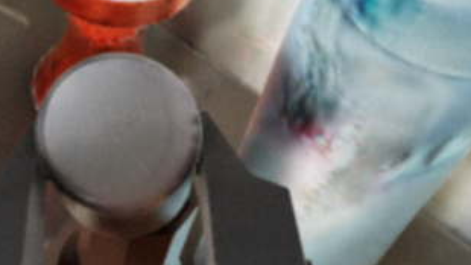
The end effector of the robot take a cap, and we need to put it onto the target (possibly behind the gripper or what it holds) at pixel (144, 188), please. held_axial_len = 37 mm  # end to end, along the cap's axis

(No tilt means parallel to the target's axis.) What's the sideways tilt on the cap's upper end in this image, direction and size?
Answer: Left, 4.3°

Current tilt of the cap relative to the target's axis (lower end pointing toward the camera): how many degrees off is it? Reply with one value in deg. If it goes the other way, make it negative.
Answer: -22.2

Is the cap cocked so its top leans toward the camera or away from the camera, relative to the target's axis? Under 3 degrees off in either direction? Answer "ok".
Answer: toward

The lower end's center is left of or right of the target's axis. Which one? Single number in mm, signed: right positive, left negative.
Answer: -5.4

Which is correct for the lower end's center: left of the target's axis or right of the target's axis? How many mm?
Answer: left, 5.4 mm
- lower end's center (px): [123, 169]
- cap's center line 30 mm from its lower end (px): [116, 136]
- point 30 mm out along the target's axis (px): [167, 108]
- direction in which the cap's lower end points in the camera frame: [0.10, 0.31, 0.95]
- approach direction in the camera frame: [-0.07, 0.62, 0.78]
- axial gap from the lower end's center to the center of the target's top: 5.8 mm
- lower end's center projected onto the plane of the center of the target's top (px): [119, 183]
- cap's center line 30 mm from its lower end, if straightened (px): [143, 84]
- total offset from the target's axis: 5.5 mm
